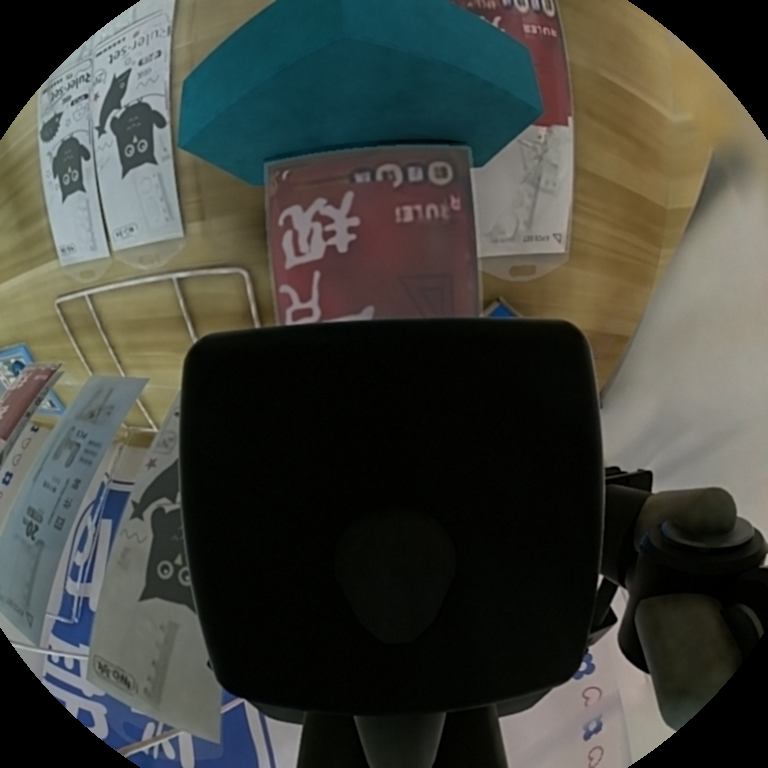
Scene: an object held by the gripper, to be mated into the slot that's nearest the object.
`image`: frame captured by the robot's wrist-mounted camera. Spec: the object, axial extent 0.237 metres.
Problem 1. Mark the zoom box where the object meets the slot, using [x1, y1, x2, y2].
[160, 30, 520, 390]
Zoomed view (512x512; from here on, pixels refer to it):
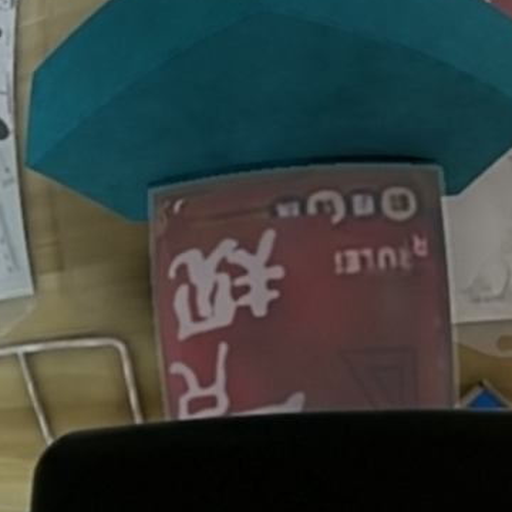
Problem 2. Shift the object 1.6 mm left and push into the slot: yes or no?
No. Tilt the object's rear end 3 degrees farther from the camera, pivoting on its leading end. Then make that move, and guide it straight in.
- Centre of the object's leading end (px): [293, 165]
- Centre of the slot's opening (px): [287, 161]
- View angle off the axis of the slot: 67 degrees
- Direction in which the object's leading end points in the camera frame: [-0.08, -0.95, -0.31]
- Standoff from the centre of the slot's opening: 1.6 mm
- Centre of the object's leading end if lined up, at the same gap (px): [287, 166]
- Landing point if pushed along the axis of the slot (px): [292, 161]
